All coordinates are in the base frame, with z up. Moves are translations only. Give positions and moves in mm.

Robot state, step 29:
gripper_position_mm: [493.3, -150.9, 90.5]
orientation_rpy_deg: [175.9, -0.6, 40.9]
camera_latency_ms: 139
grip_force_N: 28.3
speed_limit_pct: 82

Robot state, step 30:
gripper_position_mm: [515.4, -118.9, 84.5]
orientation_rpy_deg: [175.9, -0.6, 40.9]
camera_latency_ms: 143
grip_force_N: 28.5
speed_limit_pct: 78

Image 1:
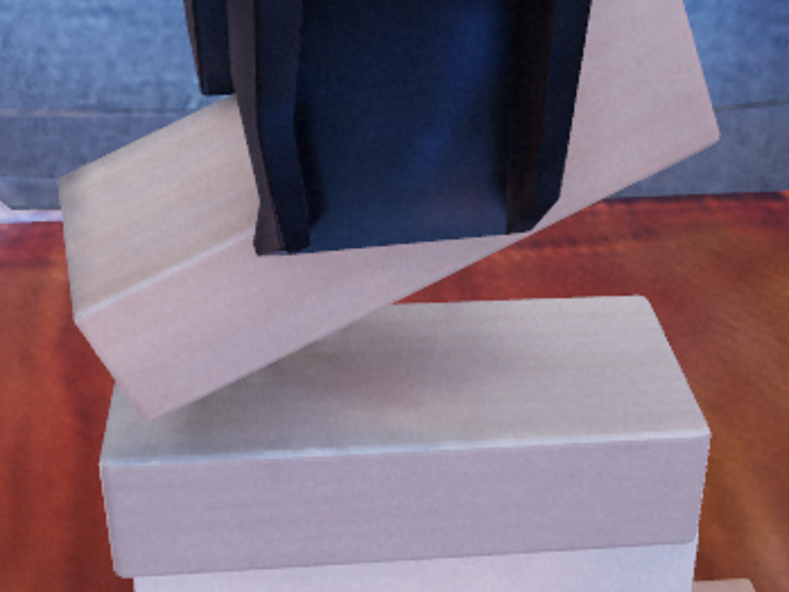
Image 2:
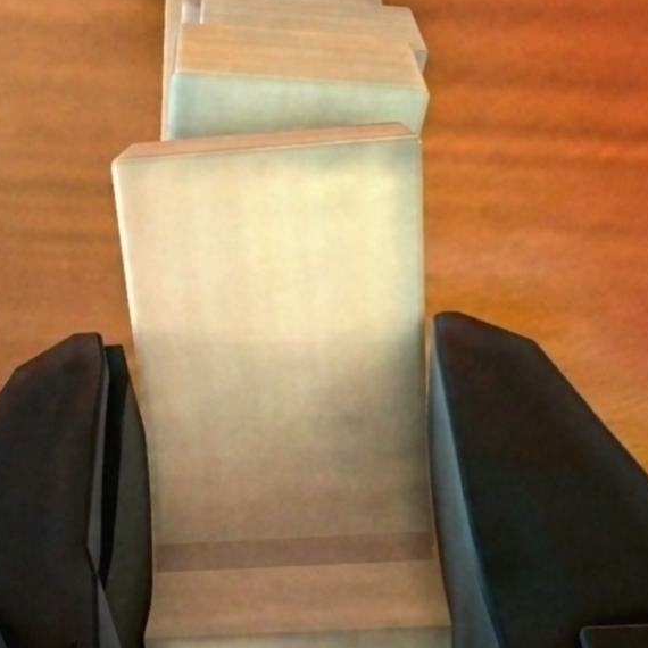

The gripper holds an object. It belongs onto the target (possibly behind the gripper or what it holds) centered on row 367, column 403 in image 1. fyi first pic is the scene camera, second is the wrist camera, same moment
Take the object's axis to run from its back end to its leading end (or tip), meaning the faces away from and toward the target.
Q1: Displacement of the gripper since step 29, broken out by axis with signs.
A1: [22.1, 32.0, -6.0]
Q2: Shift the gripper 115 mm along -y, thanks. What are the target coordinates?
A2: [515.4, -233.9, 84.5]
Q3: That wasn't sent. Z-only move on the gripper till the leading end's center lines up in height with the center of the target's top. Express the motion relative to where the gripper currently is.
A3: [0.0, 0.0, -18.0]
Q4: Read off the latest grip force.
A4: 28.5 N
